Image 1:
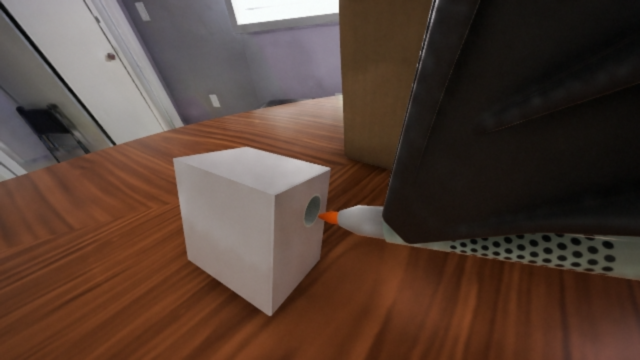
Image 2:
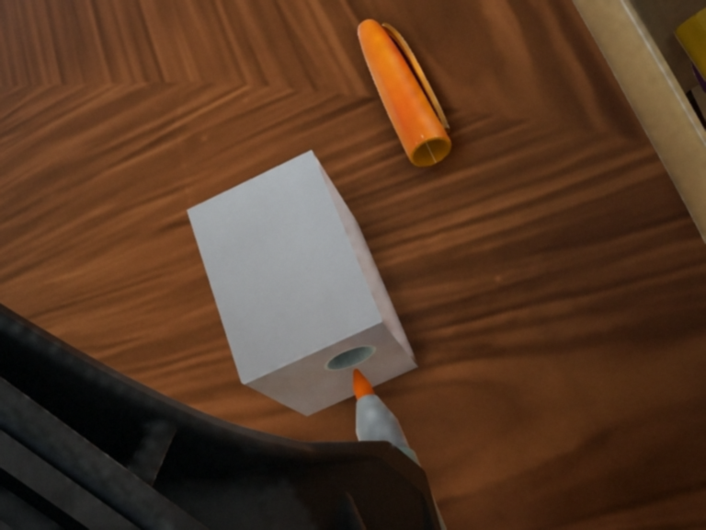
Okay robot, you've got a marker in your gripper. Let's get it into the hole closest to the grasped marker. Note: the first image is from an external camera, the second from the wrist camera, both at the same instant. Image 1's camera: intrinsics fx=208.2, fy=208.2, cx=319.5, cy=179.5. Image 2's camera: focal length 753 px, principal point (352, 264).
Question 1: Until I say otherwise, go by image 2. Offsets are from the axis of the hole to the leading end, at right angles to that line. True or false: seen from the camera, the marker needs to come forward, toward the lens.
True

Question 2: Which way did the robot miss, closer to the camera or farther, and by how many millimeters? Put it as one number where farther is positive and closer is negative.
+1.5 mm

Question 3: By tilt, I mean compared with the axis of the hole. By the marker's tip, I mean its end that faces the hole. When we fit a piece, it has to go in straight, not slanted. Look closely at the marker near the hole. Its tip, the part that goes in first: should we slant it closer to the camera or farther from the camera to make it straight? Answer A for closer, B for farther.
A

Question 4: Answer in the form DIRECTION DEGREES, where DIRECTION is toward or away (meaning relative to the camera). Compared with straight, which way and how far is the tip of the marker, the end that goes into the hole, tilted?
away 14
